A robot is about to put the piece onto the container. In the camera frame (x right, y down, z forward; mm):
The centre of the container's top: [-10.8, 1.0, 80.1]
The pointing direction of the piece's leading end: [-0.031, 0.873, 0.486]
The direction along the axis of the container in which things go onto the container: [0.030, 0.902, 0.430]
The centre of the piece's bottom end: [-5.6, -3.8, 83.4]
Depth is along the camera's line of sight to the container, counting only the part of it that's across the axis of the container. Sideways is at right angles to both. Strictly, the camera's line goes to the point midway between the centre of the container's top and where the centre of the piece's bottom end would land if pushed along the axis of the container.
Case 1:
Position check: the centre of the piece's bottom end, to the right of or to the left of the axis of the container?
right

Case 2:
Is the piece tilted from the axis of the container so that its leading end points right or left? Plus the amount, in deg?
3° left

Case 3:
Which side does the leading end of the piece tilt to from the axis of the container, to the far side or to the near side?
far side

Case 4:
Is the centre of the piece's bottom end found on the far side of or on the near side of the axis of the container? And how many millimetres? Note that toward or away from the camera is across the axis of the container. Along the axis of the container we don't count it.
4 mm to the far side
